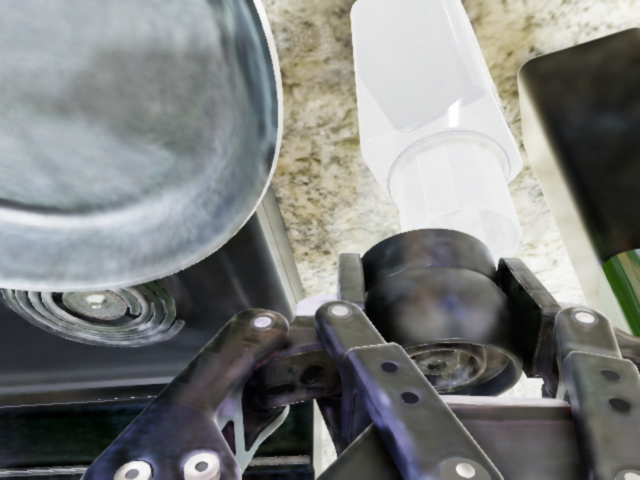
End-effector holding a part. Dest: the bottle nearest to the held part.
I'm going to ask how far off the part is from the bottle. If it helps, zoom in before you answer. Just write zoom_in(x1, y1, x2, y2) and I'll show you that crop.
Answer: zoom_in(260, 120, 610, 470)
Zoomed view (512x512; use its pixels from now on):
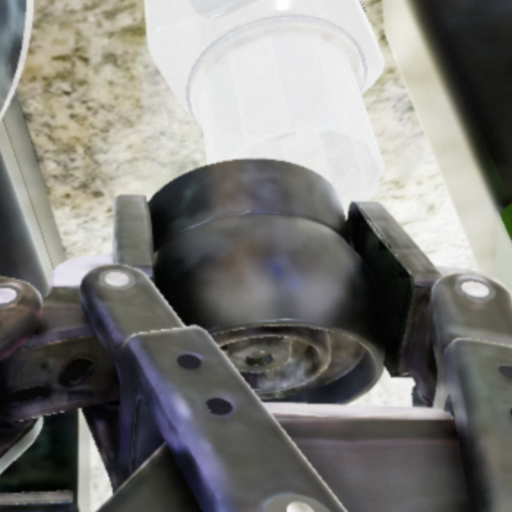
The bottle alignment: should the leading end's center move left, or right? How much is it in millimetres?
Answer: 15.0 mm right
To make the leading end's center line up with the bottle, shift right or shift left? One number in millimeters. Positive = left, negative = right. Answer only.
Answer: -15.0
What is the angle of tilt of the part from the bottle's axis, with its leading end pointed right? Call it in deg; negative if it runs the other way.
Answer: 0
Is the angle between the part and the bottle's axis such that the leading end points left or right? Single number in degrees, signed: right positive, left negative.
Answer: 0
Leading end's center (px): (238, 223)
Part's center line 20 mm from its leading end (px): (249, 297)
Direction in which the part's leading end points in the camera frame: [0.01, -0.76, 0.65]
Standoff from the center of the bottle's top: 11.6 mm
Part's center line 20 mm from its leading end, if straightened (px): (250, 298)
